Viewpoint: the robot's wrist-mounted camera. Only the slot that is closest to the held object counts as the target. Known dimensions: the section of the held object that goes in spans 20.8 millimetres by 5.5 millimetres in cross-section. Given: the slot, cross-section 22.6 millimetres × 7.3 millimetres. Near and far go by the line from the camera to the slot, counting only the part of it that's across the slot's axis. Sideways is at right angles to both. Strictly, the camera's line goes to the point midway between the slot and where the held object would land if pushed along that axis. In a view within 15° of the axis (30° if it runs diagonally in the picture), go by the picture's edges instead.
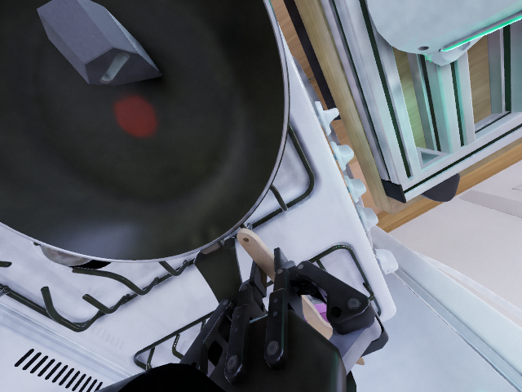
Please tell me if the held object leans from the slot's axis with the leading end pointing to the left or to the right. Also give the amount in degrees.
0 degrees
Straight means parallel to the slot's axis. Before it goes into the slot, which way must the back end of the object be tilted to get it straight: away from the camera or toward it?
The back end must be tilted 3° toward the camera.
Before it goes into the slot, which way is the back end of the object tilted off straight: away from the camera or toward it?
The back end is tilted 3° away from the camera.
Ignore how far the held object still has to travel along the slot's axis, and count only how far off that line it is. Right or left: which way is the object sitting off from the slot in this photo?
left
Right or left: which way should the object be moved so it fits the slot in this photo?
right
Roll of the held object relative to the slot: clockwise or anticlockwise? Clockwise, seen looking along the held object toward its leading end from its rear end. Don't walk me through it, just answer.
anticlockwise
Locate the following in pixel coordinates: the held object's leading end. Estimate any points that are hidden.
(240, 230)
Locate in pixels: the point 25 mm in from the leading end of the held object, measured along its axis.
(255, 247)
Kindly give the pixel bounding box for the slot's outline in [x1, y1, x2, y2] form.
[102, 55, 126, 80]
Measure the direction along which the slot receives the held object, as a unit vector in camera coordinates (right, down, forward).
[-0.53, -0.77, -0.35]
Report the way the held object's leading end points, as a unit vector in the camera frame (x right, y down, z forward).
[-0.52, -0.75, -0.40]
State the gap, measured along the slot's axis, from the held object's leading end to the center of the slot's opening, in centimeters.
14.4 cm
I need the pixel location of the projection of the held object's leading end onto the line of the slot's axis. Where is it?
(243, 228)
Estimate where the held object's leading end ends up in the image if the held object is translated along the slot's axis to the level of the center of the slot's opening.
(109, 71)
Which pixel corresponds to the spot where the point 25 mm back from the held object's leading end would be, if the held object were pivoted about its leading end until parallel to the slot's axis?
(255, 248)
